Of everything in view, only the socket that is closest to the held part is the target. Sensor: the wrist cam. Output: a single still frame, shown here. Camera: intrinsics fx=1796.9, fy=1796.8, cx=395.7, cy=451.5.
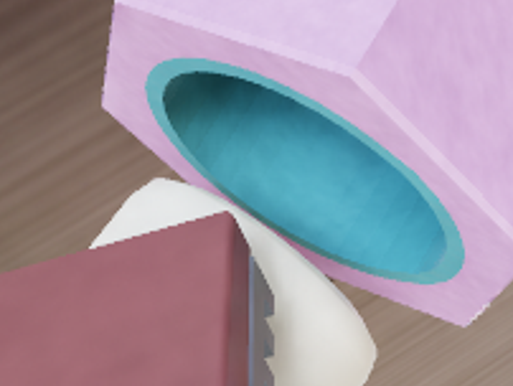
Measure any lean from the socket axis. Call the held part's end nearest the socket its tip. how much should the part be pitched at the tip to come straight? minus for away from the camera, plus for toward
-8°
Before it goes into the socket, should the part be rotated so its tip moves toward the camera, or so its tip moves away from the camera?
It should be rotated so its tip moves away from the camera.
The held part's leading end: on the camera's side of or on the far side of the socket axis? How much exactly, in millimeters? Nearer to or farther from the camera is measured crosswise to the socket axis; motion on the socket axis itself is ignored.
Far side, 6 mm
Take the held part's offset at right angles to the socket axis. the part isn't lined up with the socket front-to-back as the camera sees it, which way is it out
back, away from the camera
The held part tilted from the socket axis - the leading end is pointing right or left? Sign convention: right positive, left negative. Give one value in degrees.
+6
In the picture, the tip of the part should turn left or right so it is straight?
left
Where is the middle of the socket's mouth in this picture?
(303, 177)
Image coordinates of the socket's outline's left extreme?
(163, 89)
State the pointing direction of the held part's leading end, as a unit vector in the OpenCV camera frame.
[0.60, -0.79, 0.15]
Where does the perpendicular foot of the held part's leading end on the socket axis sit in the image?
(271, 229)
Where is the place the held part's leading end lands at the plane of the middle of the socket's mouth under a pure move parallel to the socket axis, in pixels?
(302, 211)
